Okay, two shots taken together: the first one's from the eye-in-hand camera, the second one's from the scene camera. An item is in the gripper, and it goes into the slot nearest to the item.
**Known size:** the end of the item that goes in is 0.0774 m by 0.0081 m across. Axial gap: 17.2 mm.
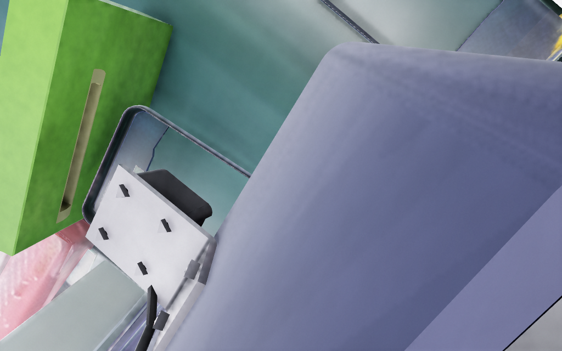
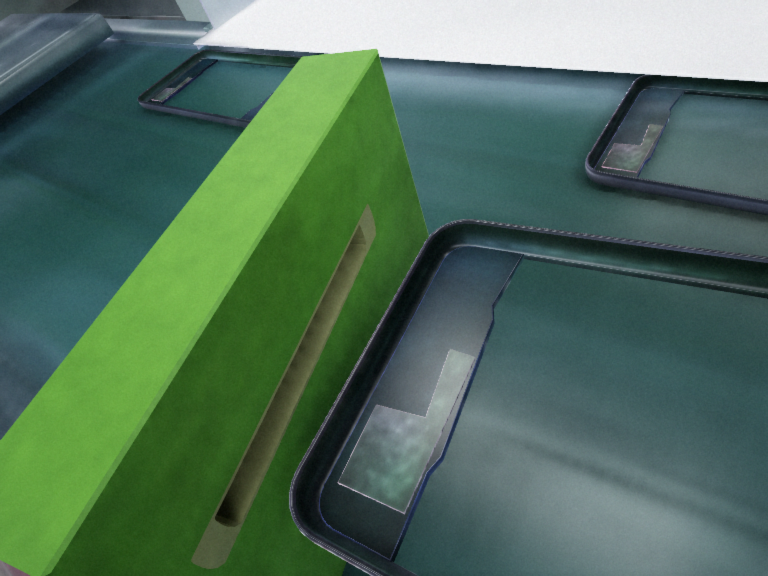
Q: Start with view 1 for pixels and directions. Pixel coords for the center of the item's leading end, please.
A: [105, 159]

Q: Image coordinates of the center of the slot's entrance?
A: [80, 149]

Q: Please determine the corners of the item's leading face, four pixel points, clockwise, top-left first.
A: [125, 106], [133, 105], [88, 206], [79, 211]

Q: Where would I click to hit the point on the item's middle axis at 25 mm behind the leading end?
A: [143, 184]

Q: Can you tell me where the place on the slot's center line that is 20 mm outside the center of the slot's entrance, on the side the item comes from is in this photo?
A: [112, 164]

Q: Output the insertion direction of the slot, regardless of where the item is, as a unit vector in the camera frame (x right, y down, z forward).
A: [-0.91, -0.41, 0.04]

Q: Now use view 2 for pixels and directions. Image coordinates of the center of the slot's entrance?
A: [307, 354]

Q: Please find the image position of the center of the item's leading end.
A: [373, 349]

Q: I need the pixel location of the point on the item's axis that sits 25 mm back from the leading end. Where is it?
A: [480, 381]

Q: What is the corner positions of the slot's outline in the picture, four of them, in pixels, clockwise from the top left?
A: [359, 224], [368, 246], [236, 532], [213, 519]

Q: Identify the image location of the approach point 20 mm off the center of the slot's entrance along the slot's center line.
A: [385, 367]

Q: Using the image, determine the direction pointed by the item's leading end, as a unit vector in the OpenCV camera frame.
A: [-0.85, -0.19, 0.50]

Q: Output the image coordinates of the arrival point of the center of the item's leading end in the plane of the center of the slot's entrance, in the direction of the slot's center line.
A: [306, 339]

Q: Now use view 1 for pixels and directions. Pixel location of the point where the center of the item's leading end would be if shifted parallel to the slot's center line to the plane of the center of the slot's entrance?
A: [77, 147]

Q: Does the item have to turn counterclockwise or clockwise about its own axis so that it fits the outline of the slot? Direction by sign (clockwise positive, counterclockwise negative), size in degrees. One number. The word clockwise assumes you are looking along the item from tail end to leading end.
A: +1

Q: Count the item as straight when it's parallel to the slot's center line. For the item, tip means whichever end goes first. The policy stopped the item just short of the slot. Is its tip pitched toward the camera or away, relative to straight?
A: Its tip is pitched toward the camera.

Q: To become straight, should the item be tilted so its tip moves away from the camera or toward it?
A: It should be tilted so its tip moves away from the camera.

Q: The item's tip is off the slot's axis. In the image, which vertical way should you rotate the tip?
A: Down

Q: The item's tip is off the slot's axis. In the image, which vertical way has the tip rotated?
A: Up

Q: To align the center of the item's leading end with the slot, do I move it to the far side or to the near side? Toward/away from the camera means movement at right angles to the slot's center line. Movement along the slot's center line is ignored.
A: Far side

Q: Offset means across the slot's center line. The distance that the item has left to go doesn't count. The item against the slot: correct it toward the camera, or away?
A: away
